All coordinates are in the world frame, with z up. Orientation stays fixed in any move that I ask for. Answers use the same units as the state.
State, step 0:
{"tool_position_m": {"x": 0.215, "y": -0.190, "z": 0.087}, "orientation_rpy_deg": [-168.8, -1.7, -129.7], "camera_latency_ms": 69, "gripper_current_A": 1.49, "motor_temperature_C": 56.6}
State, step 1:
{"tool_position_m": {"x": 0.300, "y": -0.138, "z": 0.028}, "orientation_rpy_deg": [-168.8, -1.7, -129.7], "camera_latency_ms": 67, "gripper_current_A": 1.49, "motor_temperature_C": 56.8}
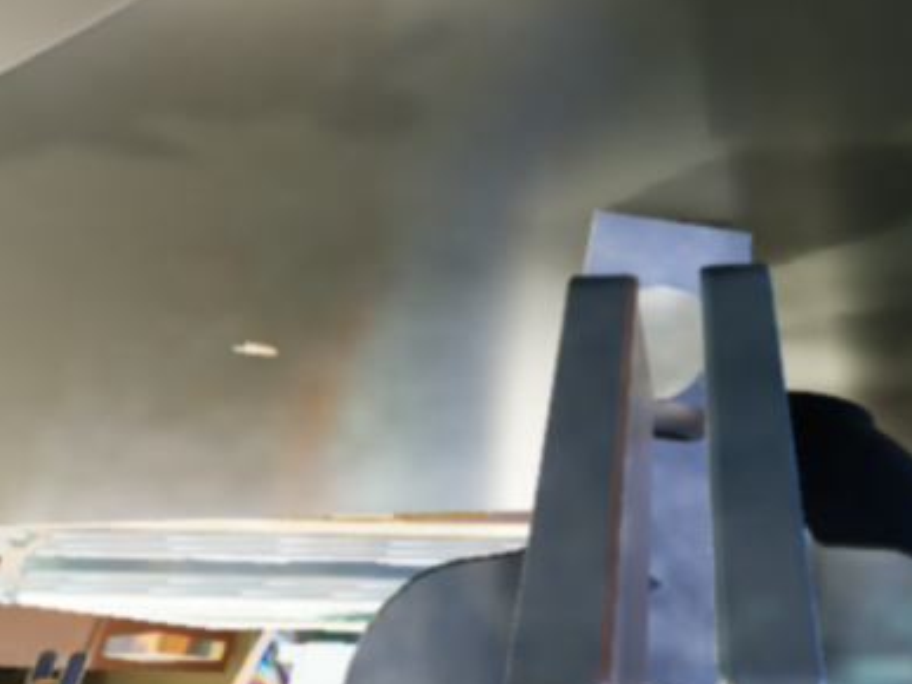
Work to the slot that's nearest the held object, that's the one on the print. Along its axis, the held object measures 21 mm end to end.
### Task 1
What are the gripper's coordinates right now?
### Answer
{"x": 0.300, "y": -0.138, "z": 0.028}
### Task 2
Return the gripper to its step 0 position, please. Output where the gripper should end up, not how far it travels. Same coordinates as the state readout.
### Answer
{"x": 0.215, "y": -0.190, "z": 0.087}
